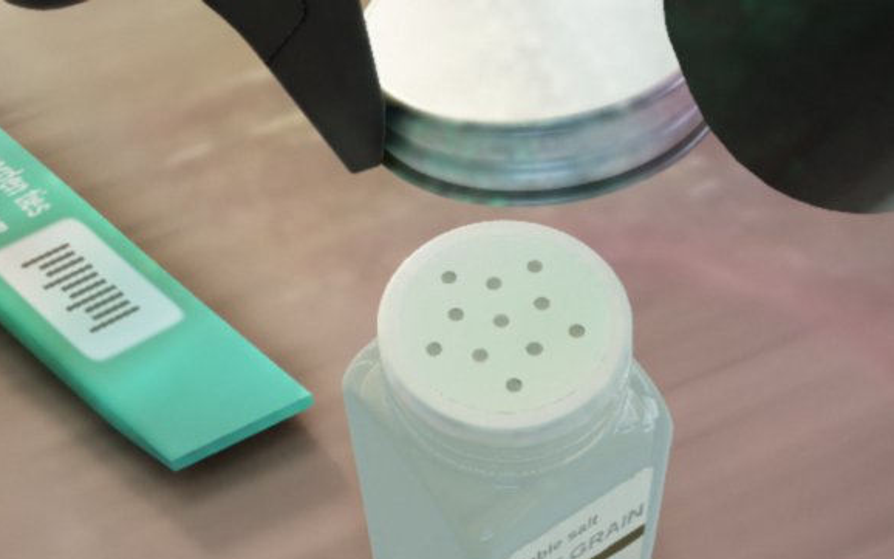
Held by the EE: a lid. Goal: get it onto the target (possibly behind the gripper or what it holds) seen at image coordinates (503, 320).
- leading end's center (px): x=540, y=94
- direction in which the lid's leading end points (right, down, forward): [0.13, 0.72, 0.68]
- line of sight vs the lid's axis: 56°
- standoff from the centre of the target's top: 59.0 mm
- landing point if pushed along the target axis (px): x=536, y=358
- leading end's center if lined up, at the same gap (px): x=499, y=53
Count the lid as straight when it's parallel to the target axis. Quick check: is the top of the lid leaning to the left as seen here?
Yes.
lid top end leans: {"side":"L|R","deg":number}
{"side":"L","deg":4}
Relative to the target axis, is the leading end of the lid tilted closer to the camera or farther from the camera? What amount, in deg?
14° closer
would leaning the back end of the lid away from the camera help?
no
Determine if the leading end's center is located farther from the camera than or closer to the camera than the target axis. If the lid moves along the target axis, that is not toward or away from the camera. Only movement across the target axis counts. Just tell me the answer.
closer
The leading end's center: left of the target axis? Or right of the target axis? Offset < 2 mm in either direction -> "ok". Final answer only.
right
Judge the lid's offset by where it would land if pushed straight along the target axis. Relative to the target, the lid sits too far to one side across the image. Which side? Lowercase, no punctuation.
right
